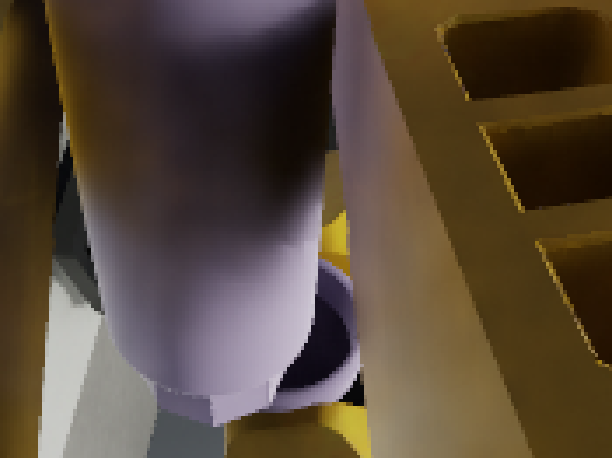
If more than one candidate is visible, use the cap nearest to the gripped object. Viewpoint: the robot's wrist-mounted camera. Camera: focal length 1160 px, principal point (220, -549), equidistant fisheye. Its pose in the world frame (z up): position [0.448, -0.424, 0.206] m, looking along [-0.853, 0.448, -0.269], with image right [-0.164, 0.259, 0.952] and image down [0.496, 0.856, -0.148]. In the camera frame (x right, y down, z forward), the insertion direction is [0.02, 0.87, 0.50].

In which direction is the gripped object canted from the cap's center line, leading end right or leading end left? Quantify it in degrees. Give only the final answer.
0°

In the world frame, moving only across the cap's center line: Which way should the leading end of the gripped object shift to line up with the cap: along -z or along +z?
+z
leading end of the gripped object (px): (213, 363)

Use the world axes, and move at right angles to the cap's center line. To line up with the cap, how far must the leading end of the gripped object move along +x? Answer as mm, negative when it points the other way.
-8.4

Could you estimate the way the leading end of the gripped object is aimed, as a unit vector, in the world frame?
[0.17, 0.96, -0.21]
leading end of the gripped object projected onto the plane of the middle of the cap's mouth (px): (214, 377)

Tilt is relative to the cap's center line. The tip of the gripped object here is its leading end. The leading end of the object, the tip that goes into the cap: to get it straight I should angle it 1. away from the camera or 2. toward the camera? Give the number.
1

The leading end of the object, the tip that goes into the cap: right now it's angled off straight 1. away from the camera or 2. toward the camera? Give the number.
2

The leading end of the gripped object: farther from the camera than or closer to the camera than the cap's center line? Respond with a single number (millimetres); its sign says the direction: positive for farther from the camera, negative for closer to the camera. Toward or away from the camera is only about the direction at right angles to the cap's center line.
-7.4

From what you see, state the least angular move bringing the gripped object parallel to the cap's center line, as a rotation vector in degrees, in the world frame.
[-2, 2, 9]
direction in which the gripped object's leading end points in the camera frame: [0.02, 0.94, 0.35]
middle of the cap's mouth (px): (281, 323)
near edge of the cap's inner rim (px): (281, 391)
